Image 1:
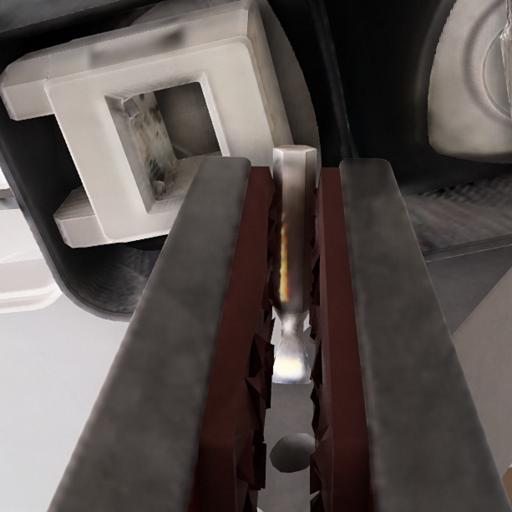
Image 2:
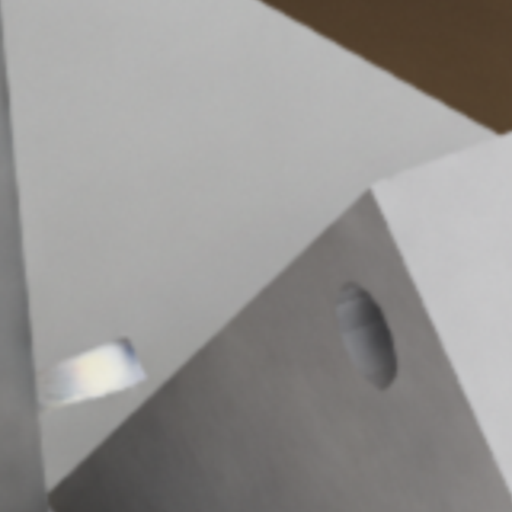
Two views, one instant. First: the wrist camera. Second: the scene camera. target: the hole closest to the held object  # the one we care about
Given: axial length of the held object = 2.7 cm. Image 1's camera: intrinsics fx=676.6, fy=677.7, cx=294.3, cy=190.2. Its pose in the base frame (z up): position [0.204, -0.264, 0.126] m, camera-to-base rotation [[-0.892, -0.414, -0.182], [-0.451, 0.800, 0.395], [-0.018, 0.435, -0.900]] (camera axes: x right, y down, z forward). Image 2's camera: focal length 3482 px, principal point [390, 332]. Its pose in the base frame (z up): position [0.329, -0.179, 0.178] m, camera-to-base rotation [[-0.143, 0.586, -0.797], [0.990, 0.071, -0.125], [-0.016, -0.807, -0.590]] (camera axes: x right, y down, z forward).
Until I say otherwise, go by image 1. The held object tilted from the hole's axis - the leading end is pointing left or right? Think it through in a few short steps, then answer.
Leading end at [291, 382]
20 mm back along its center line: [294, 214]
If it were straight, that would be at [244, 234]
The difference has a component of 54.5 px right
At about 9.51 px/mm, that's 54.5 / 9.51 = 5.7 mm
Its back end leans asin(5.7 / 20) = 17° that way, so its leading end points left
Final answer: Left
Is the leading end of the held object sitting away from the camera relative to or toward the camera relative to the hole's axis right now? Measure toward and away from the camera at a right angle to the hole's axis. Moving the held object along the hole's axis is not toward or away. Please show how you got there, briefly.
Image 1: leading end at [291, 382], hole at [294, 452]
Image 2: leading end at [135, 355], hole at [366, 335]
Let g be the gap along the axis, d the offset away from image 1's camera, and s the offset to the right in image 1
s ≈ 2.3 mm
In image 1 it looks 7.1 mm out along the axis: 0.71 g + 0.71 d - 0.01 s = 7.1
In image 2 it looks -3.5 mm across the axis (down is positive): 0.9 d - 0.44 s = -3.5
Solving: g = 12.8 mm, d = -2.8 mm
Final answer: Toward
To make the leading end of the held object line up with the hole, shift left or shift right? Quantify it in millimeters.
2.3 mm left
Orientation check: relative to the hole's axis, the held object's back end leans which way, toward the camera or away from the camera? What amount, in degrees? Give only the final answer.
9° away
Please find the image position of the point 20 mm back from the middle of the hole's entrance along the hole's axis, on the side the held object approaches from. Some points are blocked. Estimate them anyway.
[252, 326]
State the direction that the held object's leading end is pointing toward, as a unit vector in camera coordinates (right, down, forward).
[-0.02, 0.97, 0.24]
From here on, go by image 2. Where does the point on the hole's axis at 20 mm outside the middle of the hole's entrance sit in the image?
[46, 458]
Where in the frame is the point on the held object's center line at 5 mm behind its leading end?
[49, 389]
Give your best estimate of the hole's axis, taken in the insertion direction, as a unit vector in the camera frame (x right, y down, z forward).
[0.85, -0.33, 0.42]
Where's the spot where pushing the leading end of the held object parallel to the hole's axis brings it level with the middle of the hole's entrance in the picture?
[338, 279]
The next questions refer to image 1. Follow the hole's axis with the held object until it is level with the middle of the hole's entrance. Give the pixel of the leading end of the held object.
[316, 461]
